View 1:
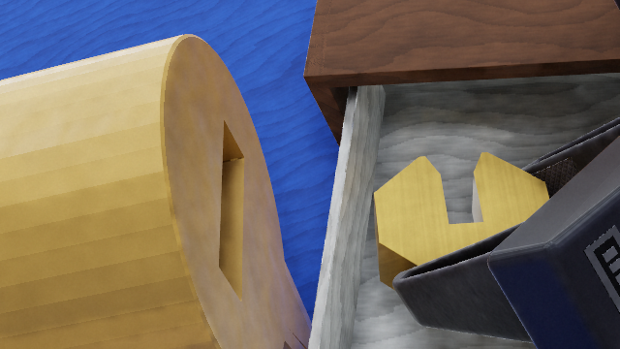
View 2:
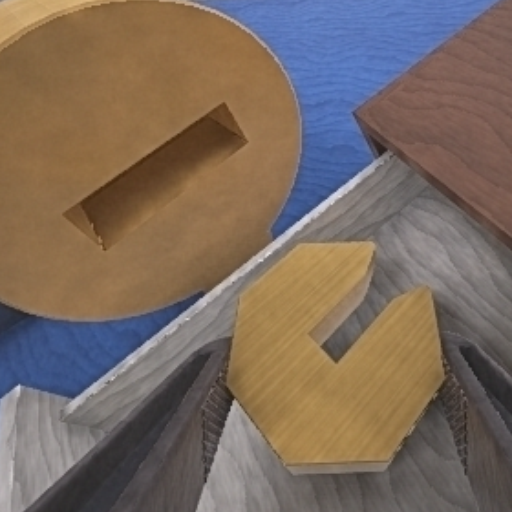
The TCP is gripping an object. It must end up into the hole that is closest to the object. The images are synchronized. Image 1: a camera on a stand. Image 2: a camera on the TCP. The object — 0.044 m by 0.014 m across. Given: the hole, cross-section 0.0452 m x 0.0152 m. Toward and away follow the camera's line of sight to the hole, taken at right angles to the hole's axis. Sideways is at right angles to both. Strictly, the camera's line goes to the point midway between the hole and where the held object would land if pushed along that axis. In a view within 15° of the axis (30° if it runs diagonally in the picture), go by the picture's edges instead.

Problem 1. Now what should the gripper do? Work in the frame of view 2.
Tilt the object's tail end 14° to the near side, pivoting on its leading end. Roll it 8° counterclockwise, as seen from its tail end. Move the object 25.5 mm to the near side. Then guide it straight in.
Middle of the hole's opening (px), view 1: [232, 208]
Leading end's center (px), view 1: [376, 236]
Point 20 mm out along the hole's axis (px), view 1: [311, 191]
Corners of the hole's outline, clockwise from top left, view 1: [223, 119], [244, 157], [241, 302], [218, 266]
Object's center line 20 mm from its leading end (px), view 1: [455, 231]
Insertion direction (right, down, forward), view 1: [-0.95, 0.21, 0.21]
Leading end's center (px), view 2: [274, 280]
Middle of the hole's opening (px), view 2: [167, 173]
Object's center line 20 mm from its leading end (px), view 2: [330, 338]
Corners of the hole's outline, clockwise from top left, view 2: [61, 214], [224, 101], [248, 142], [105, 251]
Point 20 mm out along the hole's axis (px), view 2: [199, 207]
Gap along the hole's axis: 29.6 mm
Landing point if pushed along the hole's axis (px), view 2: [220, 226]
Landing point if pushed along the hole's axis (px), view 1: [266, 259]

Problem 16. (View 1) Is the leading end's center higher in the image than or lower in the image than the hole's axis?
Lower

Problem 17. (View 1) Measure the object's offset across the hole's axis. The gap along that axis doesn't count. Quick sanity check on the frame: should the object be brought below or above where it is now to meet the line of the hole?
Above
